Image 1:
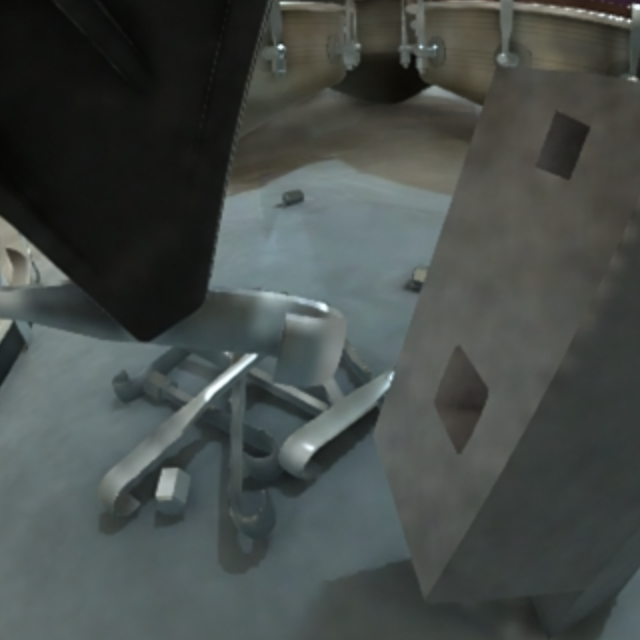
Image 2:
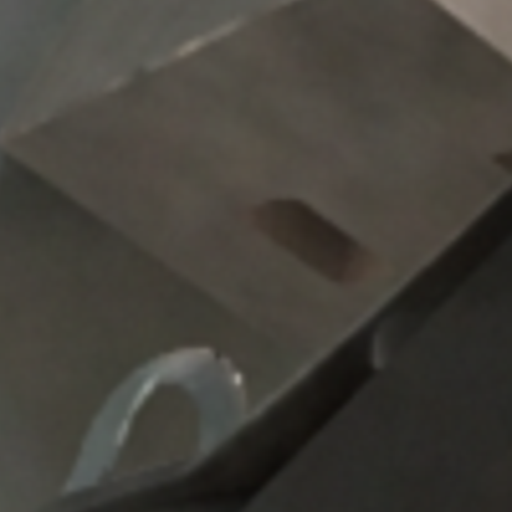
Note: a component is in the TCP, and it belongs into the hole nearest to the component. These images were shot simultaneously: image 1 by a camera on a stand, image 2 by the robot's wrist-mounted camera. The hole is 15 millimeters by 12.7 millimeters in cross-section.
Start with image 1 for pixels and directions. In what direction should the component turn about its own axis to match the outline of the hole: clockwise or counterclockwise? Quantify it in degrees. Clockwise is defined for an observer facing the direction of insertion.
Clockwise, 9°
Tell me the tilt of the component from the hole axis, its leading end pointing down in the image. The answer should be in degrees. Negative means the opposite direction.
+3
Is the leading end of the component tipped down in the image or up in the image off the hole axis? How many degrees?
Down, 3°
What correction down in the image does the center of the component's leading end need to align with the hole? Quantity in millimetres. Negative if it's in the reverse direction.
+6
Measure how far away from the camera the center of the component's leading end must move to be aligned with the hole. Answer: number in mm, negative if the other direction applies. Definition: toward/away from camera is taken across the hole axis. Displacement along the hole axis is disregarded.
-4
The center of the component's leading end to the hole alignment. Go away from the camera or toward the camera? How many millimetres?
Toward, 4 mm
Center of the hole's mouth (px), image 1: (458,398)
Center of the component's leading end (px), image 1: (340,347)
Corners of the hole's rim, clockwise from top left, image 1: (456,340), (491,393), (459,459), (432,402)
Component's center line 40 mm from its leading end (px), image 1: (76,316)
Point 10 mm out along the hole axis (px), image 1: (400,391)
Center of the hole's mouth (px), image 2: (316,242)
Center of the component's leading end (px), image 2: (205,363)
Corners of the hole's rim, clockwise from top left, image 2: (233,212), (291,193), (401,273), (338,287)
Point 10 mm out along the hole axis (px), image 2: (276,321)
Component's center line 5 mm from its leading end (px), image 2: (184,405)
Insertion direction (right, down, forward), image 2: [0.44, -0.78, 0.46]
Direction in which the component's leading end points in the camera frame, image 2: [0.43, -0.75, 0.50]
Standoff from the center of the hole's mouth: 19 mm
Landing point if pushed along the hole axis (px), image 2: (285,206)
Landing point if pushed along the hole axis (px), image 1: (452,362)
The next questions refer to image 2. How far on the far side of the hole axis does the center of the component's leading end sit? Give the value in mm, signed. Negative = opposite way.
-5
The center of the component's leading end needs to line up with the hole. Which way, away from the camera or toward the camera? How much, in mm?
Away, 5 mm
